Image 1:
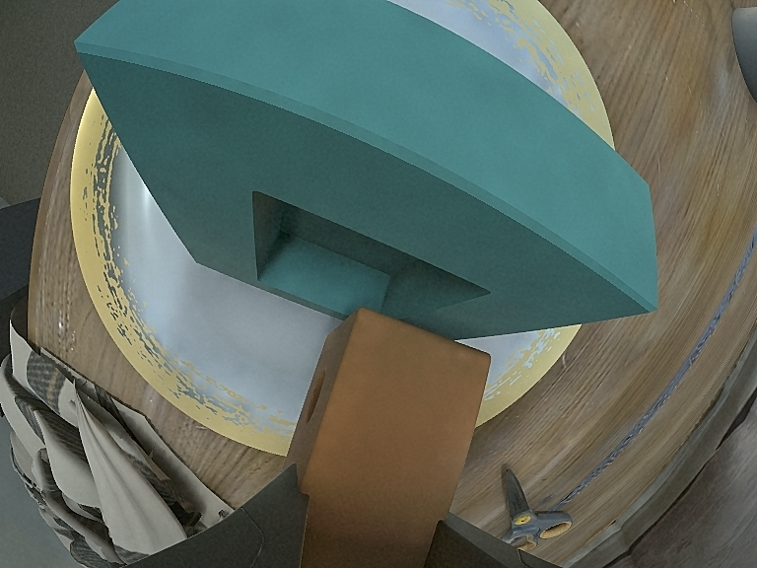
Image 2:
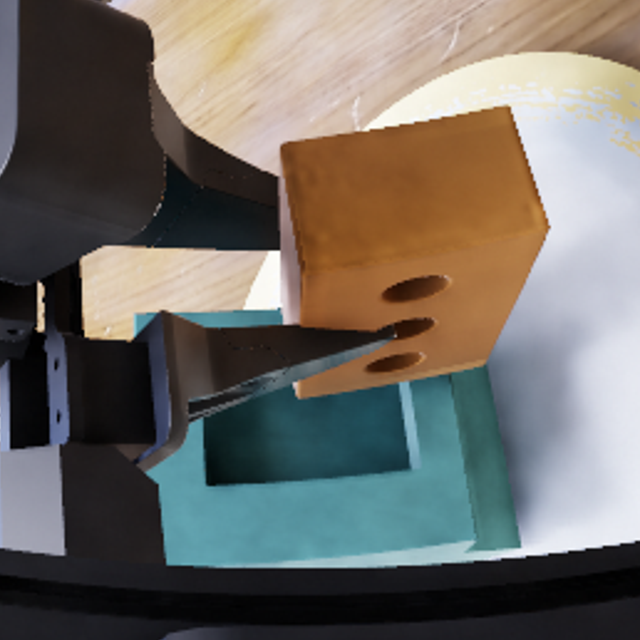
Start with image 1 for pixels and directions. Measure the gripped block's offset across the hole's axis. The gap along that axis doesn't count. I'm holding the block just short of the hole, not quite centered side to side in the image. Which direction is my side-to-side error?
Rightward.

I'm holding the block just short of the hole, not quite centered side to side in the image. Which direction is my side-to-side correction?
Leftward.

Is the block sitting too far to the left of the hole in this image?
No

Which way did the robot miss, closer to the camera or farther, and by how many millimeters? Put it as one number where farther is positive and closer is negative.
+28 mm

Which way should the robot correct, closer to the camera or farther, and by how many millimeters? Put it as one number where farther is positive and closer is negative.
-28 mm

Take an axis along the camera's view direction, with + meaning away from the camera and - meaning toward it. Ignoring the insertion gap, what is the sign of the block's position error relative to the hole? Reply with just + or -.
+

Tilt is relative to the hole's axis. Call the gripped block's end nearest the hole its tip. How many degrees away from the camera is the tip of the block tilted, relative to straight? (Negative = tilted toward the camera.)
3°
